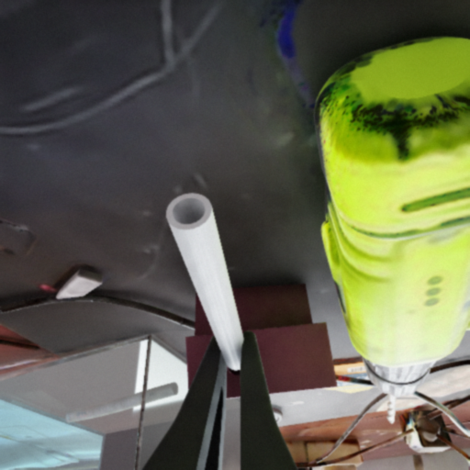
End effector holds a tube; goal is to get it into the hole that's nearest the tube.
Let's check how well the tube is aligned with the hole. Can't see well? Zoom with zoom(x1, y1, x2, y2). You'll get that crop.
zoom(180, 280, 280, 380)
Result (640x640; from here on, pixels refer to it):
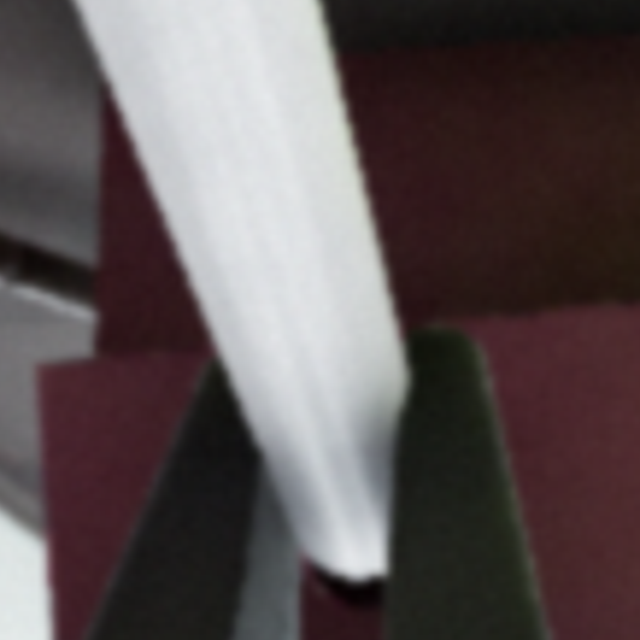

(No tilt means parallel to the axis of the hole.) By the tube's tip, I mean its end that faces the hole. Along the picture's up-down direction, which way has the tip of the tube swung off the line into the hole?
Downward

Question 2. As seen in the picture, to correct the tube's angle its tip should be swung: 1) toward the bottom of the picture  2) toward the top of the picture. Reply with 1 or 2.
2

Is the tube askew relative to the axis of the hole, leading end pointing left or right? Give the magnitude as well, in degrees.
4.6 degrees right

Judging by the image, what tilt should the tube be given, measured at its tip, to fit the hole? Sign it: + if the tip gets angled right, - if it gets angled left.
-4.6°

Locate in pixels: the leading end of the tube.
(361, 501)

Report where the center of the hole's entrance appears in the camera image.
(367, 530)

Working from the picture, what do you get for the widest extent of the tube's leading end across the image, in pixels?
151

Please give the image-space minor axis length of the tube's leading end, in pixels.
145

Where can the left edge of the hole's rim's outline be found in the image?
(293, 530)

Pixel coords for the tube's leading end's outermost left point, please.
(287, 503)

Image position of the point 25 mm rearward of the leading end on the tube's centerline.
(304, 323)

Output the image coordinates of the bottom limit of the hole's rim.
(367, 609)

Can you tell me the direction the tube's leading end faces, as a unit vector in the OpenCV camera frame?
[0.10, 0.57, 0.82]

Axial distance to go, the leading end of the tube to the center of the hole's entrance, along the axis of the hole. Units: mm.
Unclear from nearly end-on: probably 13 to 30 mm. A side view would help.

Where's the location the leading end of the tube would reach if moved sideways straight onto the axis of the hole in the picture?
(358, 511)
